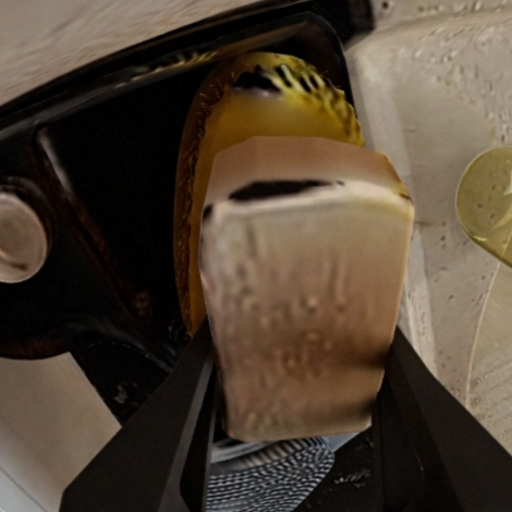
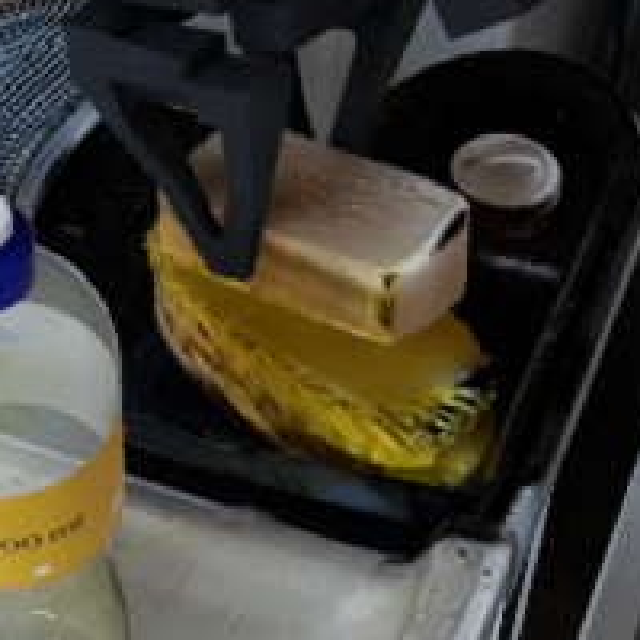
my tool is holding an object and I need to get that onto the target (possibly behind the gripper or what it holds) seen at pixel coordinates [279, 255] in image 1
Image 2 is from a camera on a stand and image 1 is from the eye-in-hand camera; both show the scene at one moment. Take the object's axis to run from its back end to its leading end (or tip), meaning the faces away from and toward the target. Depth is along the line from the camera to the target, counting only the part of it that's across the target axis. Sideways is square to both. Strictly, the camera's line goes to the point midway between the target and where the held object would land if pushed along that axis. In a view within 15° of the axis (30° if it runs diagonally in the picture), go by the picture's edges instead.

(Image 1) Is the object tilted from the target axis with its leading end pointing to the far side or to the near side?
Near side

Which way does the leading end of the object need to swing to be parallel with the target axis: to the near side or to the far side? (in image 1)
Far side

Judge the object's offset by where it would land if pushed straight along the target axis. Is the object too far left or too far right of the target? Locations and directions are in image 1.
right

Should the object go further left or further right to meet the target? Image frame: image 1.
left

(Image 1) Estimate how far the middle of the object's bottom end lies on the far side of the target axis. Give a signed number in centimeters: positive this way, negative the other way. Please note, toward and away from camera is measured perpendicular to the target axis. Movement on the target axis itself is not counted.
-0.02

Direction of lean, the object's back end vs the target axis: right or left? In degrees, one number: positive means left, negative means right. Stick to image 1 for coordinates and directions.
18.1

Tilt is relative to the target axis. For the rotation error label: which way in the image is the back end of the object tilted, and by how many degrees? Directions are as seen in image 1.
Left, 18.1°
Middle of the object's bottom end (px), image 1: [296, 276]
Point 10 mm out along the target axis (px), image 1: [287, 269]
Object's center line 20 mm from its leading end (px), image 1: [297, 323]
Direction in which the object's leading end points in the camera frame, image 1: [0.02, -0.62, 0.78]
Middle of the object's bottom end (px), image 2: [317, 267]
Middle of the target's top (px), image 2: [315, 299]
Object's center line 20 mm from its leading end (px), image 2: [318, 210]
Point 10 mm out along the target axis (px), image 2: [316, 279]
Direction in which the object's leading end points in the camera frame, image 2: [0.04, 0.80, 0.60]
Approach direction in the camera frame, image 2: [0.05, 0.57, 0.82]
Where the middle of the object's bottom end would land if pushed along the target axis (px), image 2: [315, 302]
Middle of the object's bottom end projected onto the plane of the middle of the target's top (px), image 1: [282, 253]
